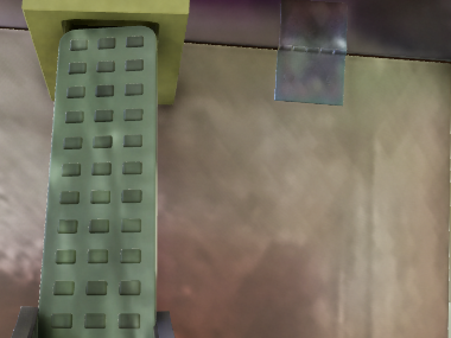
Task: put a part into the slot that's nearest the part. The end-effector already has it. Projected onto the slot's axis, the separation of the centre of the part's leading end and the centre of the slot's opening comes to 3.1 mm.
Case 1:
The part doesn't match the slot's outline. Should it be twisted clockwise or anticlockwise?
clockwise
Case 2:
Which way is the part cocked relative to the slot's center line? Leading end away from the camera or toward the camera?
away
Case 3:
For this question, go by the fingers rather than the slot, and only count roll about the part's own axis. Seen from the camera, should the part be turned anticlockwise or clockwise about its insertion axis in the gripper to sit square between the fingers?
Clockwise
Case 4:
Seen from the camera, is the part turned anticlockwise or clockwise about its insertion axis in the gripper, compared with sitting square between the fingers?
Anticlockwise
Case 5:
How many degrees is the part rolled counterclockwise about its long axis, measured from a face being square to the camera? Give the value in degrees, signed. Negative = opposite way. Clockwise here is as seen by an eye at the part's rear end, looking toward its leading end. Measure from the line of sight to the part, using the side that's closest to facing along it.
+9
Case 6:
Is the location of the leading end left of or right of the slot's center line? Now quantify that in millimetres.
left, 0.4 mm
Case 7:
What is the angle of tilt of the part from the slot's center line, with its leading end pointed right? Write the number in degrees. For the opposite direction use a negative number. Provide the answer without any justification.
-1
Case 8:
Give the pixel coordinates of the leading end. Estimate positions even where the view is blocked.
(109, 40)
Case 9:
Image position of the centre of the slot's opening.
(111, 34)
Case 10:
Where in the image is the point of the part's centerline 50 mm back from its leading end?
(106, 129)
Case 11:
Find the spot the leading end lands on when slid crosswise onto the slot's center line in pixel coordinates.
(110, 40)
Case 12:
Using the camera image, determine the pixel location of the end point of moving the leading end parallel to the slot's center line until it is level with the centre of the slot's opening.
(110, 34)
